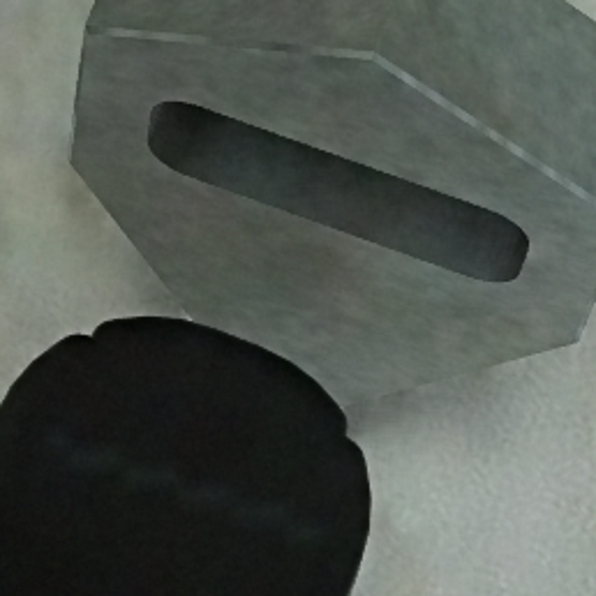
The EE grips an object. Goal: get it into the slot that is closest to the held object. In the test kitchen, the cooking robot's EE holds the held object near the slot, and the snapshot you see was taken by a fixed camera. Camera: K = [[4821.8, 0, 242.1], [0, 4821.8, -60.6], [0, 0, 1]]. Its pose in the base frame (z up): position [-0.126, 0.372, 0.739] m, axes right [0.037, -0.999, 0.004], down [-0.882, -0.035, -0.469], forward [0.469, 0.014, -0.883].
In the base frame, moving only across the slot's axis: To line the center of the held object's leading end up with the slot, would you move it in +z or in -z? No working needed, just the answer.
+z

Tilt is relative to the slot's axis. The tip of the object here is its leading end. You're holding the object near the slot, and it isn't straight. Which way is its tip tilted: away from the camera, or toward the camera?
toward

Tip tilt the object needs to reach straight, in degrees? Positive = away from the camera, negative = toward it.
+2°

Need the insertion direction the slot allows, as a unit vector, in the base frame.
[0.96, -0.29, 0.00]

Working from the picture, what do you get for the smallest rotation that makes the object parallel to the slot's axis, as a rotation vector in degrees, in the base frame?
[1, 2, 2]

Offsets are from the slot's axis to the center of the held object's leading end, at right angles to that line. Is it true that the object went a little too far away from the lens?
Yes

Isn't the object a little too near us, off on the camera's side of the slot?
No

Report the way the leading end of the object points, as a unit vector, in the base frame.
[0.95, -0.32, 0.04]

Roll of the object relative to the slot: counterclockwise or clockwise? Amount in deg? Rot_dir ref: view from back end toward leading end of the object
0°

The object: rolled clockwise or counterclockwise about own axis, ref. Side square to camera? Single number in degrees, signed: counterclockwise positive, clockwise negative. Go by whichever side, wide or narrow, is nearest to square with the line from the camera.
4

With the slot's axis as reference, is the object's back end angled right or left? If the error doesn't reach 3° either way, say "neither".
neither

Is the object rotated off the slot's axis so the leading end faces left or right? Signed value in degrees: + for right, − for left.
1
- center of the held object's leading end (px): (235, 347)
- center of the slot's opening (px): (336, 192)
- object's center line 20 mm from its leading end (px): (162, 526)
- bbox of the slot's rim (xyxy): [142, 90, 536, 292]
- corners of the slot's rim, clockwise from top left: (154, 90), (536, 226), (512, 292), (142, 160)
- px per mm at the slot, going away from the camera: 4.1
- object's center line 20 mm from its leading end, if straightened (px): (167, 526)
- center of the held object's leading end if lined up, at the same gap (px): (277, 348)
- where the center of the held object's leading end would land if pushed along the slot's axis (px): (294, 193)
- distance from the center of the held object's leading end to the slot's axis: 5.5 mm
